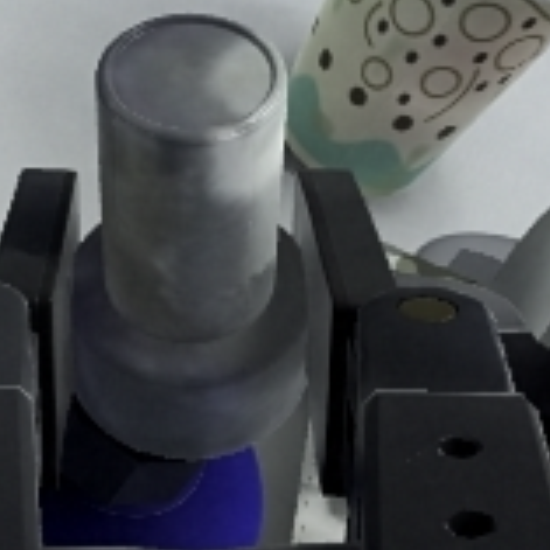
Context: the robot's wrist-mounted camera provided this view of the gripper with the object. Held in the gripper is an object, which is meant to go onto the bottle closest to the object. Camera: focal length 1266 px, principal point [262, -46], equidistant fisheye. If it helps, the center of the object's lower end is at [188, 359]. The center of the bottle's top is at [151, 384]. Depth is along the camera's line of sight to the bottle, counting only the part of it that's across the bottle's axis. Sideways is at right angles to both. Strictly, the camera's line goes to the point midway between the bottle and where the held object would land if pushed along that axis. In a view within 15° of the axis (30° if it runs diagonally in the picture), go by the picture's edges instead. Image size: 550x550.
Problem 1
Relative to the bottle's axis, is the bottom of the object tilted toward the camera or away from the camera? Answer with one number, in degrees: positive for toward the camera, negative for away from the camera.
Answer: -11
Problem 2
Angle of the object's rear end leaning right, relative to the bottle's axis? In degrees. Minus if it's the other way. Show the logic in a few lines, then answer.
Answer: Bottom at [188, 359]
30 mm back along its center line: [190, 188]
If it were straight, that would be at [300, 205]
The difference has a component of 98.8 px left
At about 9.73 px/mm, that's 98.8 / 9.73 = 10.2 mm
Its rear end leans asin(10.2 / 30) = 20° that way, so its bottom points right
=> -20
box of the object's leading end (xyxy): [68, 268, 308, 461]
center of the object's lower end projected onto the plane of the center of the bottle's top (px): [170, 385]
